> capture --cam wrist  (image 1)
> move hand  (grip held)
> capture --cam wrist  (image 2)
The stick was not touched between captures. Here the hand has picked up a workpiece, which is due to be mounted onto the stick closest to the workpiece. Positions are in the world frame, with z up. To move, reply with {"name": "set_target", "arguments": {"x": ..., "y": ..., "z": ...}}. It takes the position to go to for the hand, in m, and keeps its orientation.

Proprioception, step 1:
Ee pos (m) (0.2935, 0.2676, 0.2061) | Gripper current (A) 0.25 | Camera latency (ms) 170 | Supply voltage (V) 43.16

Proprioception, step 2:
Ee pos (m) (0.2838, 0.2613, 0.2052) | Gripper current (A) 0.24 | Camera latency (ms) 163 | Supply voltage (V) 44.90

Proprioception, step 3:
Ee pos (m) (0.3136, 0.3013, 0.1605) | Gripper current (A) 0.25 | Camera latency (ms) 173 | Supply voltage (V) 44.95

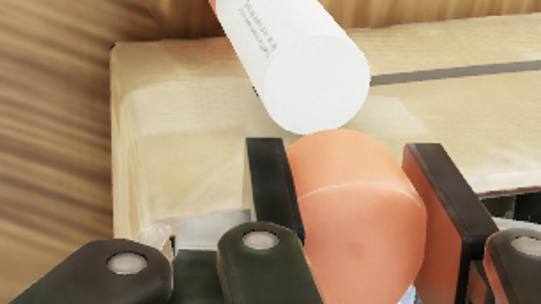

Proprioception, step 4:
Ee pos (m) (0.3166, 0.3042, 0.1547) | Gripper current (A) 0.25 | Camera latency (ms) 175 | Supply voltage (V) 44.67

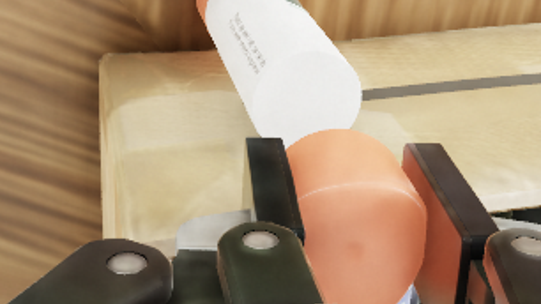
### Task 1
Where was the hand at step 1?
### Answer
(0.2935, 0.2676, 0.2061)
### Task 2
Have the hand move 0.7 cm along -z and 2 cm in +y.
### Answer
{"name": "set_target", "arguments": {"x": 0.3166, "y": 0.3242, "z": 0.1477}}
